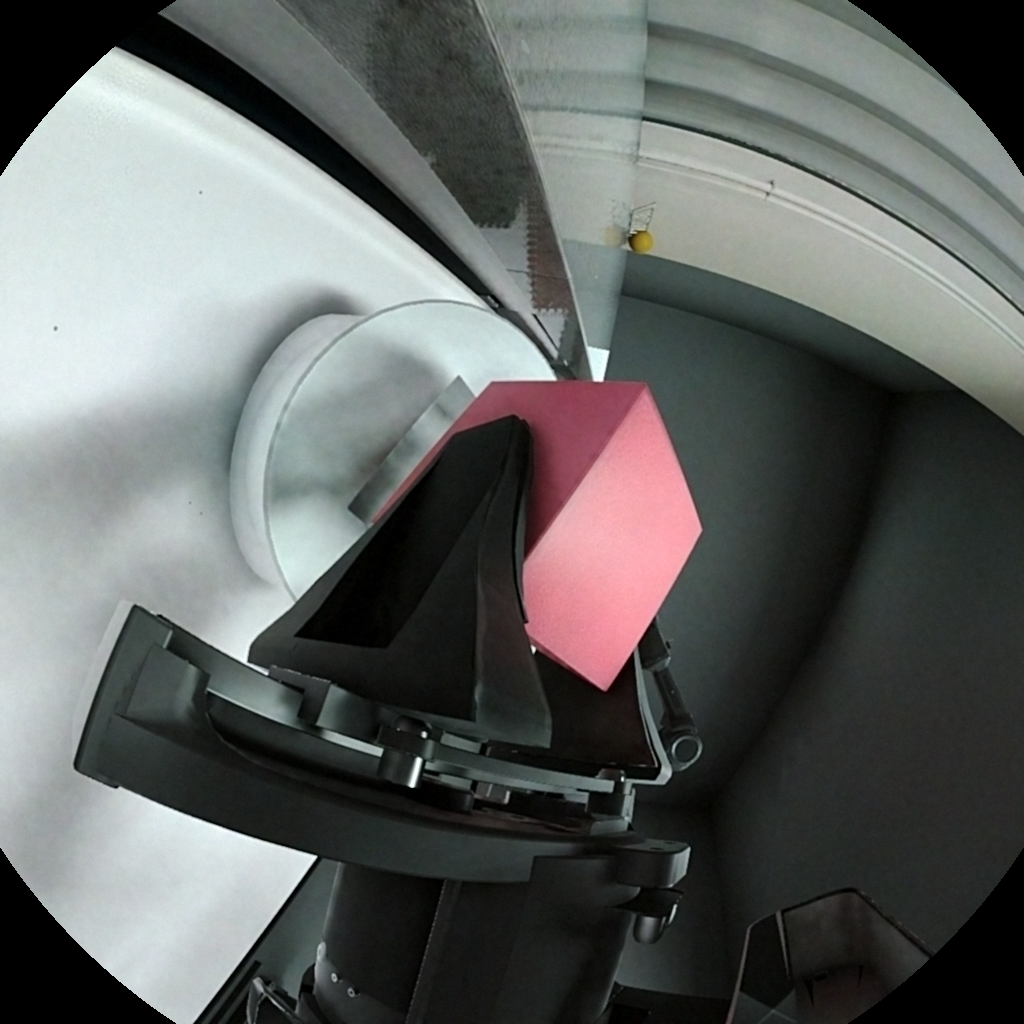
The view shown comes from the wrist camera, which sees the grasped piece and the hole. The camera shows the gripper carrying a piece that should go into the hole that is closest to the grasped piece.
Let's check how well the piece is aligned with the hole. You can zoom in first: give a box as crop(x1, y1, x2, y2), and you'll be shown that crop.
crop(280, 240, 740, 700)
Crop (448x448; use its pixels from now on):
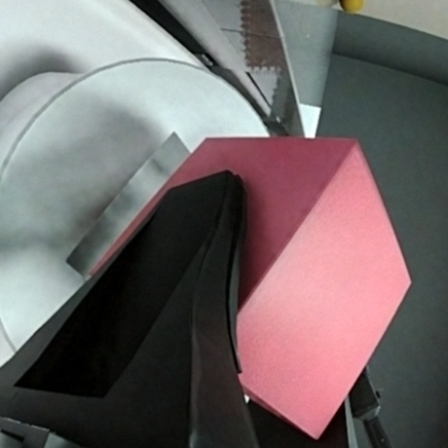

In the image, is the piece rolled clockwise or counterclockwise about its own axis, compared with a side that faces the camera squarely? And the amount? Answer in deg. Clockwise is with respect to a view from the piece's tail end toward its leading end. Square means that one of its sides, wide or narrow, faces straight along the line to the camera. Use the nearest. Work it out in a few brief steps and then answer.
Across its leading end, its midline runs from (148, 325) to (248, 195)
Square to the camera, that would run from (173, 336) to (229, 177)
So it's rolled about 23° clockwise
=> 23° clockwise

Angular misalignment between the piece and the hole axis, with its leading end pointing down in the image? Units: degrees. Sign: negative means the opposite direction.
-1

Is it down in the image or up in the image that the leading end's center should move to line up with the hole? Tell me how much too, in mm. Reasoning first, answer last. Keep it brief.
Leading end at (200, 257), hole at (170, 244)
Gap along the axis ≈ 18.8 mm
Pushed straight in, it lands at (169, 247)
Its miss has a component of 2.8 px down in the image
Scale that way ≈ 2.59 px/mm
Offset = 2.8 / 2.59 = 1.1 mm
=> 1.1 mm up

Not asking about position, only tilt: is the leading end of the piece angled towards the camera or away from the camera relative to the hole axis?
Away
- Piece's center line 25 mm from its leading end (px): (248, 273)
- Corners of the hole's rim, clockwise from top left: (174, 130), (249, 233), (170, 347), (64, 261)
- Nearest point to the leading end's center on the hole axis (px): (201, 254)
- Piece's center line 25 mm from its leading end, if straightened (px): (252, 273)
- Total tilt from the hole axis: 4°
